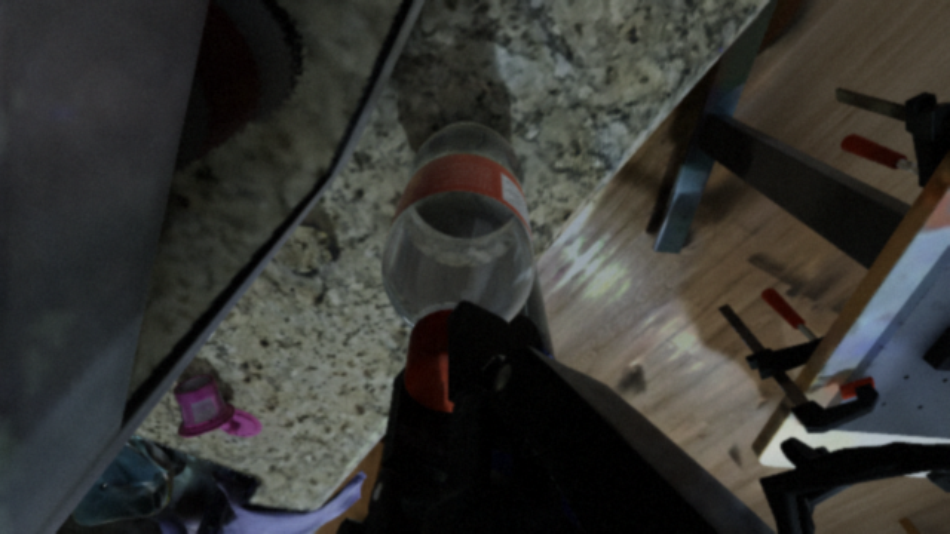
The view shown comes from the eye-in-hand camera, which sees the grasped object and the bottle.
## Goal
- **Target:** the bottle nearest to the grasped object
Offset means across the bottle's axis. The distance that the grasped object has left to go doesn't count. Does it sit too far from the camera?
No.
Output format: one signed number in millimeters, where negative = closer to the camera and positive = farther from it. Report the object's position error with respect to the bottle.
-2.1
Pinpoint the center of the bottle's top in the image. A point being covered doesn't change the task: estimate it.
[451, 342]
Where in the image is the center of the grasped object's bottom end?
[452, 341]
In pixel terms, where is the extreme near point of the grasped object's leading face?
[455, 308]
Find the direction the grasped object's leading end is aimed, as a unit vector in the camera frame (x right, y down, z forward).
[-0.01, -0.55, 0.84]
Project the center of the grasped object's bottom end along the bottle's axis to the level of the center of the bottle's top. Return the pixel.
[452, 337]
